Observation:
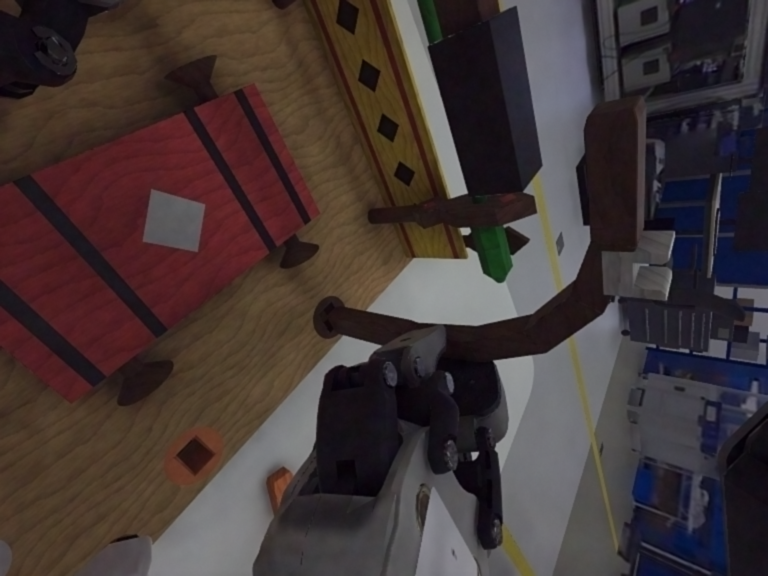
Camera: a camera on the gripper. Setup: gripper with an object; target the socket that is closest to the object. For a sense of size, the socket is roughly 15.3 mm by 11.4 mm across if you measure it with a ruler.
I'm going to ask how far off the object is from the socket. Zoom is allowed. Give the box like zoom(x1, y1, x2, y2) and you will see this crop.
zoom(310, 280, 410, 380)
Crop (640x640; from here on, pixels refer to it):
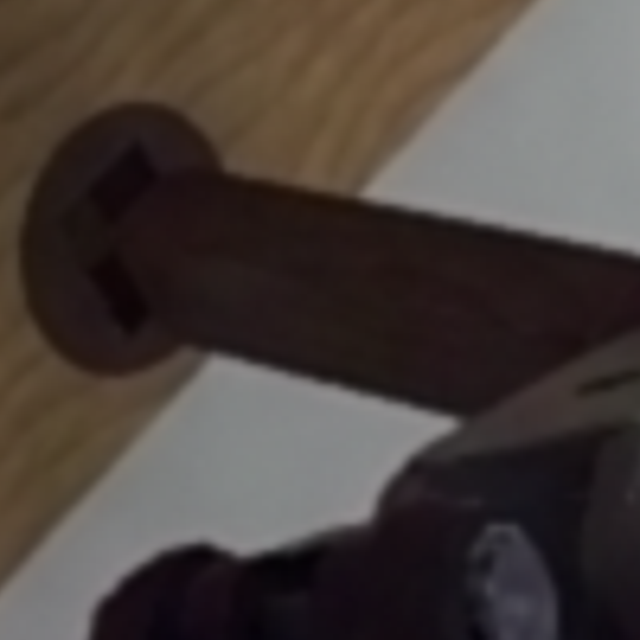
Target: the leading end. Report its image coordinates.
(159, 249)
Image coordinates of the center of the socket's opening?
(131, 239)
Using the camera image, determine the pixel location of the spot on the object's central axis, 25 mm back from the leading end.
(335, 290)
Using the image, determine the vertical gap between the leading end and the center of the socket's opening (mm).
2.3
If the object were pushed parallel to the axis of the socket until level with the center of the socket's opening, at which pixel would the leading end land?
(144, 246)
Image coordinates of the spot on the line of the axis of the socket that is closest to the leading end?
(146, 242)
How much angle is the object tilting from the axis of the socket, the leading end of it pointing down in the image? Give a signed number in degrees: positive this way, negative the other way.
-1
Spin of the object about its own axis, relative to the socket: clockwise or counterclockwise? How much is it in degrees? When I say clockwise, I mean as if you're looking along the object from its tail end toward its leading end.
0°
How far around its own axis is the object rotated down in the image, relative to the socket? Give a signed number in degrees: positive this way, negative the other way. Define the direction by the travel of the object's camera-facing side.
0
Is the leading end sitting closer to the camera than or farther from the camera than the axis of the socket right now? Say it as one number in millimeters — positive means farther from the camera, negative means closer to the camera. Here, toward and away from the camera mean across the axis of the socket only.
1.9
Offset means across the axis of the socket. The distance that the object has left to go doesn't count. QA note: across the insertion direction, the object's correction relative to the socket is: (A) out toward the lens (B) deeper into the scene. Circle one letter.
A
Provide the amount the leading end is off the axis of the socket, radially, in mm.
2.0
